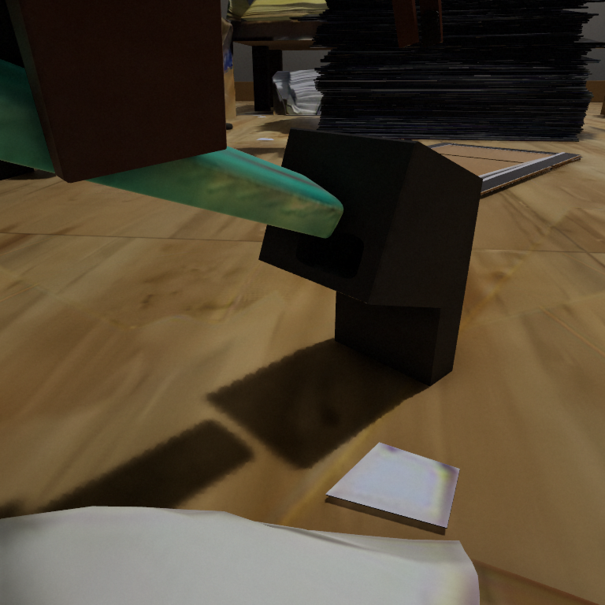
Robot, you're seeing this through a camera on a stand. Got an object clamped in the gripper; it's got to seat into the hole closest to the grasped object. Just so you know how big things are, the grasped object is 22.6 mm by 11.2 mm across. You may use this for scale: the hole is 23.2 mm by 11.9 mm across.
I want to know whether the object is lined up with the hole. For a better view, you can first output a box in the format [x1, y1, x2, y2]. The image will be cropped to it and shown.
[120, 0, 450, 330]
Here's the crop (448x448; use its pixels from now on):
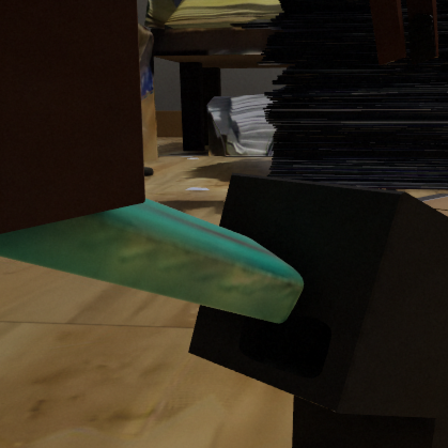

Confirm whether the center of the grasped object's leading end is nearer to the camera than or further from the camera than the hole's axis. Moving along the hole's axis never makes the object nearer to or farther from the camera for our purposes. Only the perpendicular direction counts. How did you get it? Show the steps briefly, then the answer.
Leading end at (264, 279), hole at (282, 339)
Gap along the axis ≈ 3.2 mm
Pushed straight in, it lands at (274, 282)
Its miss has a component of 20.7 px further from the camera
Scale that way ≈ 3.74 px/mm
Offset = 20.7 / 3.74 = 5.5 mm
Answer: further

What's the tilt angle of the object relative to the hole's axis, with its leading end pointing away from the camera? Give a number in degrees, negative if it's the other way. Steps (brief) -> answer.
If it were straight, the object would be seen about 43° from end-on
It's seen about 42° from end-on
Its rear end leans 43 - 42 = 1° nearer to the camera, so its leading end points further from the camera
Answer: 1

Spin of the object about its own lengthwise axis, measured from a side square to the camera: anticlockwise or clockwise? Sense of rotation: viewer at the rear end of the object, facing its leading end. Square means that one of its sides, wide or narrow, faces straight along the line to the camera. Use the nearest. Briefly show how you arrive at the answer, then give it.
Across its leading end, its midline runs from (251, 303) to (276, 255)
Square to the camera, that would run from (256, 305) to (272, 253)
So it's rolled about 15° clockwise
Answer: clockwise

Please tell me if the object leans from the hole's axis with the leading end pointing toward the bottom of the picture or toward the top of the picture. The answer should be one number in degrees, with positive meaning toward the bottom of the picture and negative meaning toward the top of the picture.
1

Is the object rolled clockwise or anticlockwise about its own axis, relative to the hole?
clockwise

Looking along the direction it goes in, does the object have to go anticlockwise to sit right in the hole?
Yes
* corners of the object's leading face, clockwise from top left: (244, 232), (312, 281), (284, 329), (221, 278)
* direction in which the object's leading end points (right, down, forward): [0.66, 0.05, 0.75]
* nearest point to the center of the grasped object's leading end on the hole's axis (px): (272, 337)
